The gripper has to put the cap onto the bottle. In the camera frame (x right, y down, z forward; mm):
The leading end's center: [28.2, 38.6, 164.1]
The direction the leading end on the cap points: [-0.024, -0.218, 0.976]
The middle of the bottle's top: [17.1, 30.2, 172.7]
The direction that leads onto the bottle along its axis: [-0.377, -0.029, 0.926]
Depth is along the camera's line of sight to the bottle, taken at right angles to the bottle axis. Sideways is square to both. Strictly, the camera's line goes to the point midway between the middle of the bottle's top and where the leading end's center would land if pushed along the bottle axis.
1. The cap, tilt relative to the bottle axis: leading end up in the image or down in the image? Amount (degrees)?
Up, 19°

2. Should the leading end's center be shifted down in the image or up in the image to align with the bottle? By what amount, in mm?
Up, 4.3 mm

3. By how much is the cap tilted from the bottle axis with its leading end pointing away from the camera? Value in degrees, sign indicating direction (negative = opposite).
14

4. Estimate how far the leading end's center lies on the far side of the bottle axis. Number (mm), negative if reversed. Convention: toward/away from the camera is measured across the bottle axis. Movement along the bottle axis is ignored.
9.7
